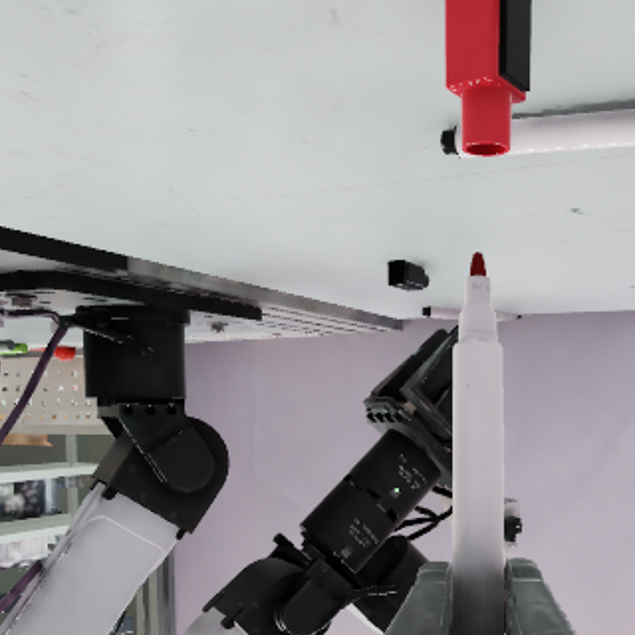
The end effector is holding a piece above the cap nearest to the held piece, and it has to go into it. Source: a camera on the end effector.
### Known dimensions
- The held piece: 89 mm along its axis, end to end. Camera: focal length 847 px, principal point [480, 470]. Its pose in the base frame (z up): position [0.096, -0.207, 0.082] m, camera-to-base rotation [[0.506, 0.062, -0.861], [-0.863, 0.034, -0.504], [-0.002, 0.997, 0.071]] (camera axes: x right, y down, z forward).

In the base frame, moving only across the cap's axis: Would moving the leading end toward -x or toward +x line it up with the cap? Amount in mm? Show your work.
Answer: Move to the right ≈ 1.5 mm, along [0.51, -0.86, 0.00]
Move away from the viewer ≈ 0.0 mm, along [-0.86, -0.51, 0.00]
x: 1.5 × 0.51 + 0.0 × -0.86 = 0.8 mm
=> +x, 0.8 mm

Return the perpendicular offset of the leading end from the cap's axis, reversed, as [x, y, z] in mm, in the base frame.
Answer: [0.8, -1.3, 0.0]

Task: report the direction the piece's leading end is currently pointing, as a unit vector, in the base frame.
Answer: [-0.19, -0.11, -0.98]

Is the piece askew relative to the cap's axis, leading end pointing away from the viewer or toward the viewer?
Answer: Away

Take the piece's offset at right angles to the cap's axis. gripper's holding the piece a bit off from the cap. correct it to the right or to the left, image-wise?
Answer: to the right

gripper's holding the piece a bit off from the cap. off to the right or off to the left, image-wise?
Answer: to the left
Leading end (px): [477, 253]
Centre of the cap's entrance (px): [486, 149]
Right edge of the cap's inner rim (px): [506, 149]
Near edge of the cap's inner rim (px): [486, 143]
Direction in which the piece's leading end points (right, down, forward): [0.00, -0.99, 0.15]

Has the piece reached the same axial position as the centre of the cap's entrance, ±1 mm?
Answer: No
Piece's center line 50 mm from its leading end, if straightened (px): [477, 516]
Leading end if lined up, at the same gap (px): [485, 253]
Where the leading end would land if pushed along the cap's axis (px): [478, 149]
